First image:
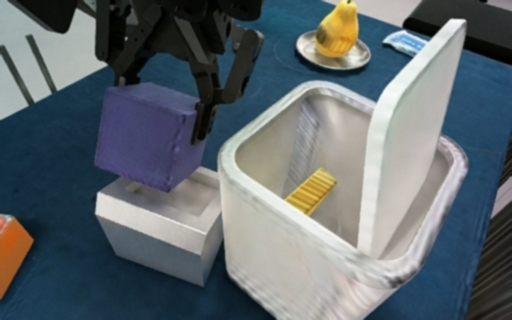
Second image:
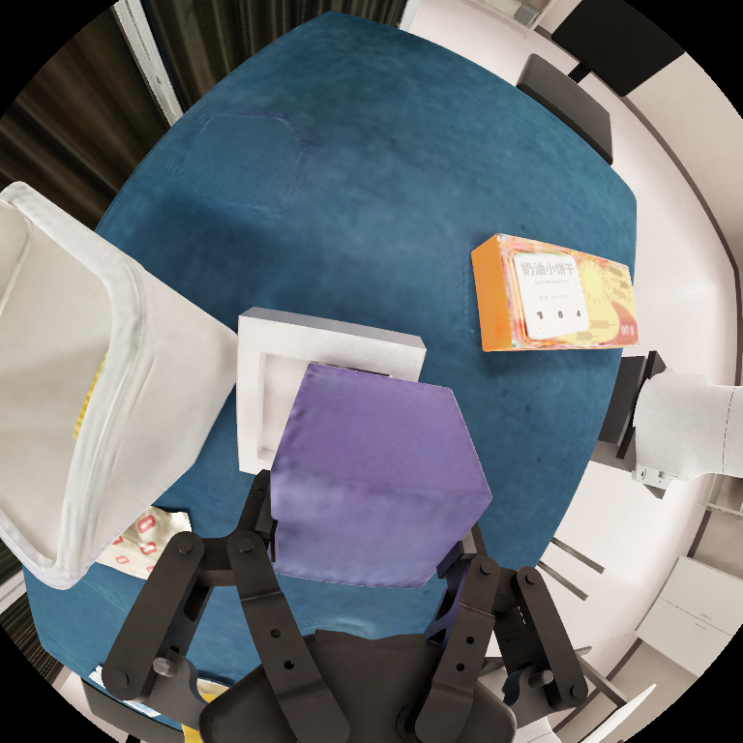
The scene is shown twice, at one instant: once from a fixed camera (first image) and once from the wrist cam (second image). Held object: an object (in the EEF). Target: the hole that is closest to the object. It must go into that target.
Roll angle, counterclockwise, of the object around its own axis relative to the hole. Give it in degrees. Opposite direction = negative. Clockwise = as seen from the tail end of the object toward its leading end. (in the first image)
-1
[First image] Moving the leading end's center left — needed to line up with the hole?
no
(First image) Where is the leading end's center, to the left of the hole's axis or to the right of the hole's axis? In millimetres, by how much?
28 mm left
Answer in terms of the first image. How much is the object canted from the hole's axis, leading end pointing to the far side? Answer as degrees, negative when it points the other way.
-4
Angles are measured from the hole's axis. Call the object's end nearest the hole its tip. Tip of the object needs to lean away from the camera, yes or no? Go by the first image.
Yes
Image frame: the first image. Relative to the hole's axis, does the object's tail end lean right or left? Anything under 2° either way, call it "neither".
neither
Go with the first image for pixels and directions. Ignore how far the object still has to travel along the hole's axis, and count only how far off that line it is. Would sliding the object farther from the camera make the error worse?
Yes
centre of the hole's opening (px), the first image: x=179, y=185
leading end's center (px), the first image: x=151, y=167
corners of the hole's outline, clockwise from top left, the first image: x=123, y=188, x=163, y=159, x=224, y=181, x=199, y=217
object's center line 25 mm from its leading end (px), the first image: x=156, y=143
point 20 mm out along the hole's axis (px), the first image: x=183, y=167
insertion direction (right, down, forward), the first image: [-0.28, 0.87, 0.40]
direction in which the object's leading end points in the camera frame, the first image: [-0.28, 0.90, 0.33]
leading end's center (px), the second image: x=367, y=433
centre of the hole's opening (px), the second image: x=317, y=422
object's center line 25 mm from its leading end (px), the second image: x=367, y=466
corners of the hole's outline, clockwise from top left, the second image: x=259, y=351, x=393, y=375, x=366, y=478, x=257, y=458
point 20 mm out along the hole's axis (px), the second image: x=311, y=443
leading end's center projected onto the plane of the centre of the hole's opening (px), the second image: x=367, y=421
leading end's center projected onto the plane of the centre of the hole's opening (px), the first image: x=149, y=177
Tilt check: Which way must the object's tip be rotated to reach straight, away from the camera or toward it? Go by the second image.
The tip must be rotated 4° away from the camera.
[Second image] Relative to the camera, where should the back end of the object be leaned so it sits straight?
Toward the camera
